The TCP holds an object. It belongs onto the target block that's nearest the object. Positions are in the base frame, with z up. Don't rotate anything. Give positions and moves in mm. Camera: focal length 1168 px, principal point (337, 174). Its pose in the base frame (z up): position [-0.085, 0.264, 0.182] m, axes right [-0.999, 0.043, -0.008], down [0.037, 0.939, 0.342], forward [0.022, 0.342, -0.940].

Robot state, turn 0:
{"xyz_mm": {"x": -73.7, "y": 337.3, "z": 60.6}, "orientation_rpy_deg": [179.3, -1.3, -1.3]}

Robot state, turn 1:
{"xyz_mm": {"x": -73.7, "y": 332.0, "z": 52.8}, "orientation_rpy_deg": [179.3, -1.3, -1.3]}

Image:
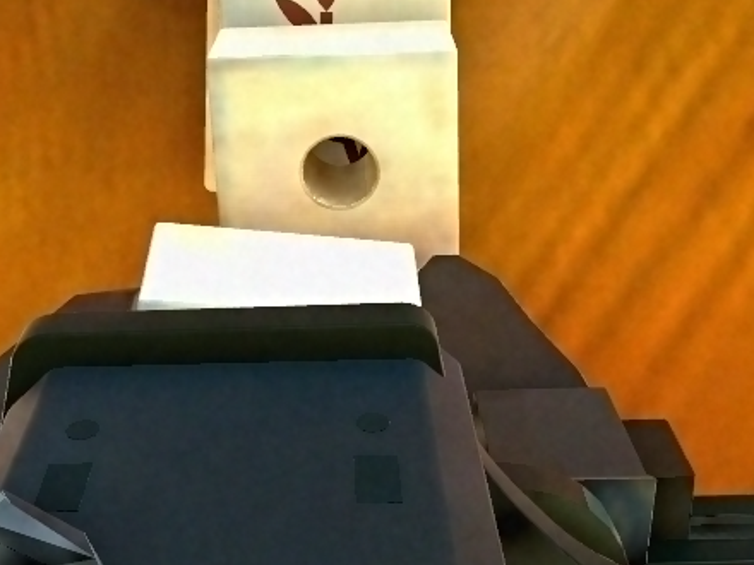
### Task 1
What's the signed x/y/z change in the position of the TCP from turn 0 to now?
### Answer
{"x": 0.0, "y": -5.3, "z": -7.8}

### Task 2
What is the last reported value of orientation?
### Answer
[179.3, -1.3, -1.3]

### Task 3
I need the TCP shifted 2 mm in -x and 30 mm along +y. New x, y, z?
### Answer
{"x": -75.7, "y": 362.0, "z": 52.8}
